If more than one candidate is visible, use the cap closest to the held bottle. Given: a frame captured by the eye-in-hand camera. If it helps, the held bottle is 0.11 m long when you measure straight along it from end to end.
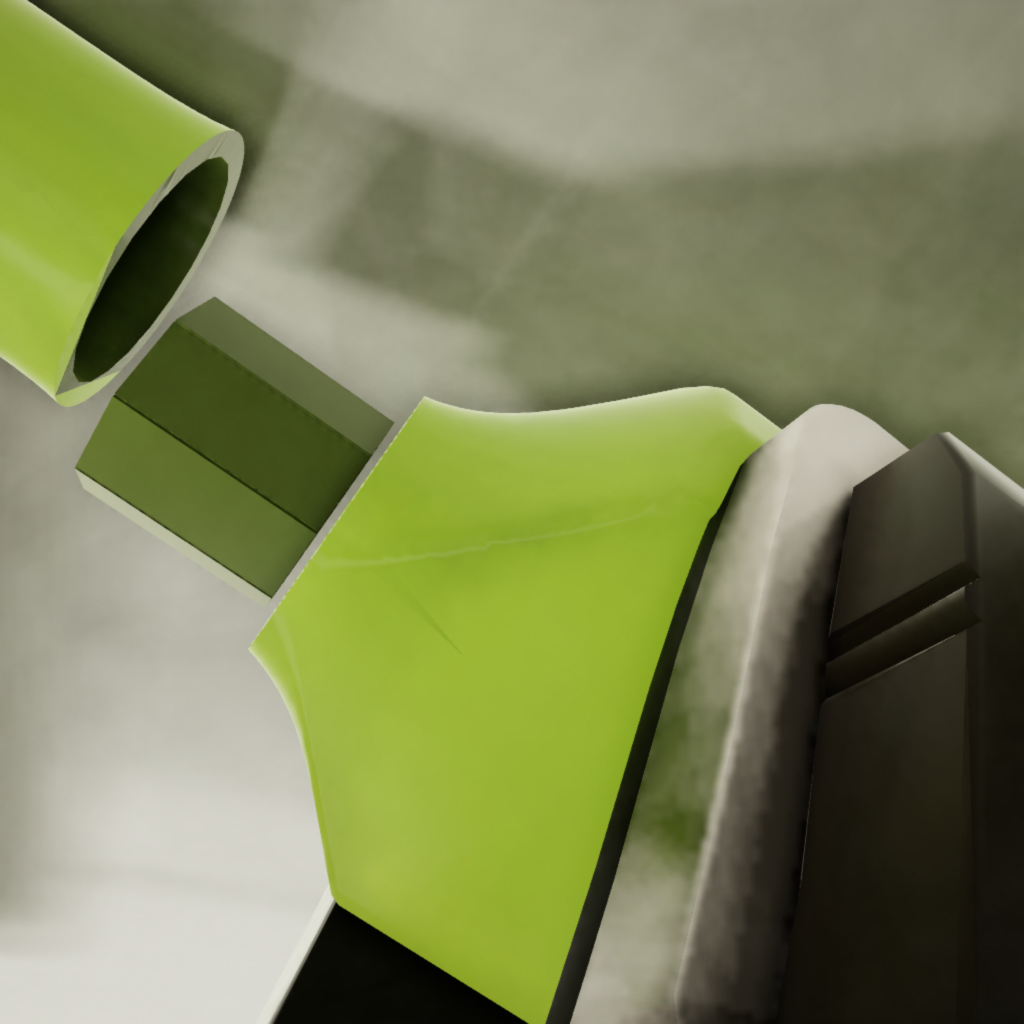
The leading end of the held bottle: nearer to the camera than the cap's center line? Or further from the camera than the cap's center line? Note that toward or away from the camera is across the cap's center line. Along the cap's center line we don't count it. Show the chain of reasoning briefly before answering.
Leading end at (148, 392), cap at (153, 271)
Gap along the axis ≈ 3.4 mm
Pushed straight in, it lands at (100, 362)
Its miss has a component of 6.7 px further from the camera
Scale that way ≈ 3.94 px/mm
Offset = 6.7 / 3.94 = 1.7 mm
So: further
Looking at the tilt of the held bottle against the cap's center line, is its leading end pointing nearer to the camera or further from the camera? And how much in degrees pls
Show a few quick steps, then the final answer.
If it were straight, the held bottle would be seen about 80° from end-on
It's seen about 79° from end-on
Its tail end leans 80 - 79 = 1° nearer to the camera, so its leading end points further from the camera
So: 1 degree further
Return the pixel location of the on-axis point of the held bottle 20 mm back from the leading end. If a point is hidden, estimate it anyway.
(410, 571)
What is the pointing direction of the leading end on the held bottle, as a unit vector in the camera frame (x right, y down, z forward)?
[-0.81, -0.57, -0.14]
